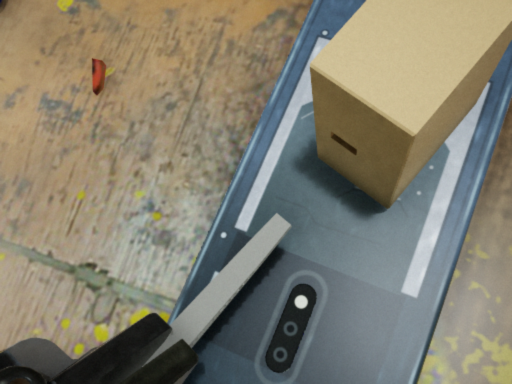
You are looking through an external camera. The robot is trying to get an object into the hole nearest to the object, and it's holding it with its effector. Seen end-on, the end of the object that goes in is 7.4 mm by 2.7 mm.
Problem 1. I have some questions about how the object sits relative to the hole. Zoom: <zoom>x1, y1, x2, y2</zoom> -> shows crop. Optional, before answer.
<zoom>190, 90, 400, 300</zoom>
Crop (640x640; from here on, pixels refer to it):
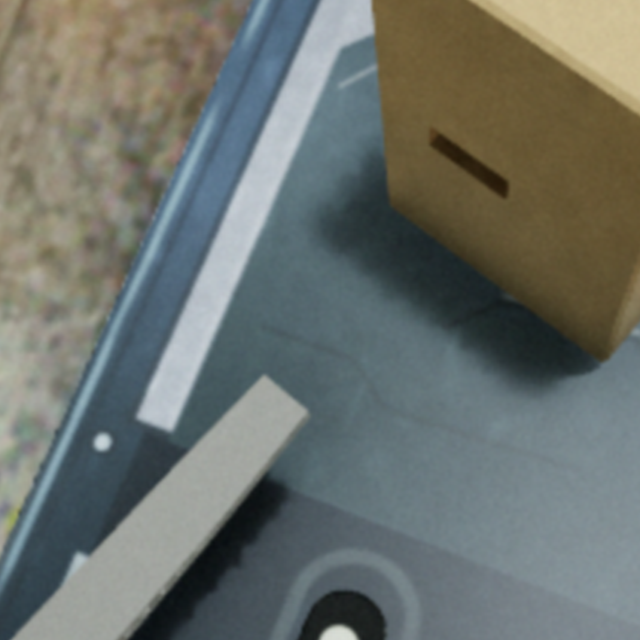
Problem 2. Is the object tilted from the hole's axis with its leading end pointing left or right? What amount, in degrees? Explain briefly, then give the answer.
Leading end at (287, 395)
20 mm back along its center line: (145, 556)
If it were straight, that would be at (147, 557)
The difference has a component of 2.5 px left
At about 10.82 px/mm, that's 2.5 / 10.82 = 0.2 mm
Its rear end leans asin(0.2 / 20) = 1° that way, so its leading end points right
Answer: Right, 1 degree
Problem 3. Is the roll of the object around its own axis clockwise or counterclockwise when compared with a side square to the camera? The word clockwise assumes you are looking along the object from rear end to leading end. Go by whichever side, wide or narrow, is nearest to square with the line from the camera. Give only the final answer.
Counterclockwise
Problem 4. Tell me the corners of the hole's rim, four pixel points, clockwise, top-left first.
(428, 124), (508, 182), (506, 200), (429, 144)
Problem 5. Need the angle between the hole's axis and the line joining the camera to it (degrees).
72 degrees
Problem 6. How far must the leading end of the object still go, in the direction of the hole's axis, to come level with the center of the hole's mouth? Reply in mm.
28.0 mm
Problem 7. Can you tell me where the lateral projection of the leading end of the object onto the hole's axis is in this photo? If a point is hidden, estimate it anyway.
(277, 383)
